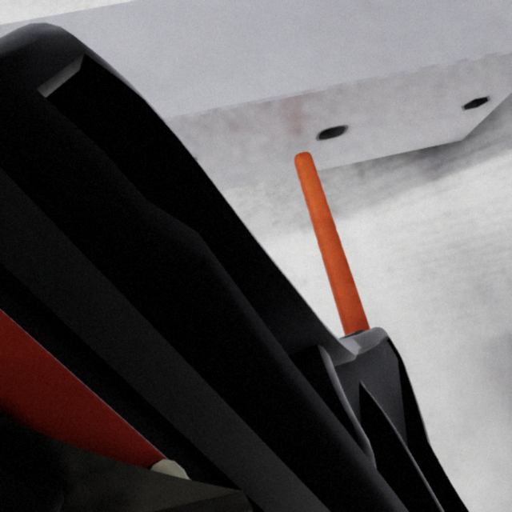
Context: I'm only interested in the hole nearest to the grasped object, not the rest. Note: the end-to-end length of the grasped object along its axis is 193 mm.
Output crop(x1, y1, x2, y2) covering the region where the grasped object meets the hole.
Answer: crop(220, 110, 390, 280)
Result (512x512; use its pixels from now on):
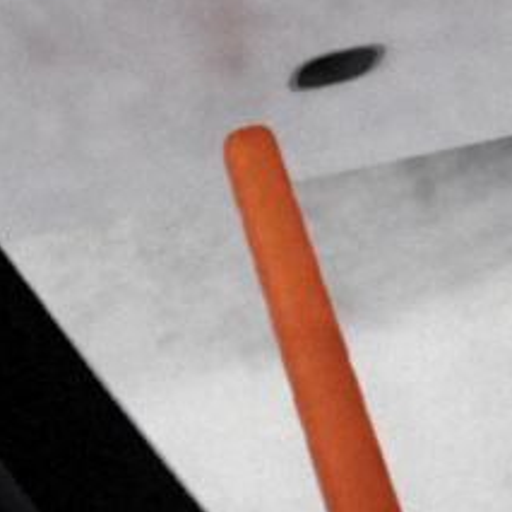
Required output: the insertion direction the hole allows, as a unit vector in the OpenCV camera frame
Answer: [-0.23, -0.96, 0.17]
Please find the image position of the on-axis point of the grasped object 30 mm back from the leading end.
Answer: (344, 451)
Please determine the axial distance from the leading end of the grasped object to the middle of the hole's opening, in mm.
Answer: 4.4 mm
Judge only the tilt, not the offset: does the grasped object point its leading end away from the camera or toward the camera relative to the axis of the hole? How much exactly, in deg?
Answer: away, 7°
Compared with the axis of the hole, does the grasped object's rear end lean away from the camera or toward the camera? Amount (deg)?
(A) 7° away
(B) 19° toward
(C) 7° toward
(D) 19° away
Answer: C
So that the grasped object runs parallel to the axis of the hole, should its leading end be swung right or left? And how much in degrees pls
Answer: right, 3°
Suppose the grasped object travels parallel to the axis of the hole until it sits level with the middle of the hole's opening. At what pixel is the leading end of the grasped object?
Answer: (232, 88)
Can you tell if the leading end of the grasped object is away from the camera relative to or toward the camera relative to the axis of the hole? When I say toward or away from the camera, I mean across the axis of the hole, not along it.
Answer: toward
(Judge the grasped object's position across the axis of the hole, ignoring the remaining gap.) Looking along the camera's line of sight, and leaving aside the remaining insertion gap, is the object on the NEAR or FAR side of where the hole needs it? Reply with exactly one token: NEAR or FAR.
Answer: NEAR
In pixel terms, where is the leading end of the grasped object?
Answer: (244, 135)
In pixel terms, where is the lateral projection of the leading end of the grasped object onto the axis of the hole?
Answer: (349, 114)
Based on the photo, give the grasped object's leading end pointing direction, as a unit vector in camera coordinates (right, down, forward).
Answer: [-0.25, -0.92, 0.29]
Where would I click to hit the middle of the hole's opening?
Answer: (336, 68)
